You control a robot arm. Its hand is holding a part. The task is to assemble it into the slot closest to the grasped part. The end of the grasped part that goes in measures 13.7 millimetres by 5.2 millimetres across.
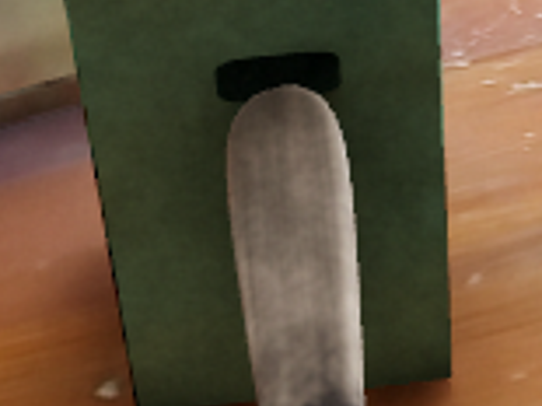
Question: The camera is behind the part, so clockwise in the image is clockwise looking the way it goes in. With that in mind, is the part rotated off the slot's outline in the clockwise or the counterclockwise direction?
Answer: It's rotated off in the counterclockwise direction.
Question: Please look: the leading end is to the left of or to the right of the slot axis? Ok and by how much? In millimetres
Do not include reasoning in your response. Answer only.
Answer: 0.2 mm left
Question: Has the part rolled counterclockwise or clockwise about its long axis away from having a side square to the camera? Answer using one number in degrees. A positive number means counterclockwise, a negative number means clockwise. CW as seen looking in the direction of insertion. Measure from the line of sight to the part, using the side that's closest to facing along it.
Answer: +9.9
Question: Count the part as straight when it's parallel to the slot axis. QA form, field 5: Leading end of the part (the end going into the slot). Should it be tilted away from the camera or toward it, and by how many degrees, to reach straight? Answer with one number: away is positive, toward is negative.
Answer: 8.4°
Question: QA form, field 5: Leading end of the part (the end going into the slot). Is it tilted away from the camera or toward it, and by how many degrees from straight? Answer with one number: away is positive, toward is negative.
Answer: -8.4°
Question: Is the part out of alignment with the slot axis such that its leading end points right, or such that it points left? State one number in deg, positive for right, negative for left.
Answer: +0.9
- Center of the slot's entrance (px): (278, 77)
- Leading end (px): (279, 97)
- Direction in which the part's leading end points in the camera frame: [-0.10, -0.73, 0.68]
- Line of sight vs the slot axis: 36.2°
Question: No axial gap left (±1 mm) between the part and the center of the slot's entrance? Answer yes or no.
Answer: No
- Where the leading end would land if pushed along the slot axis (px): (277, 77)
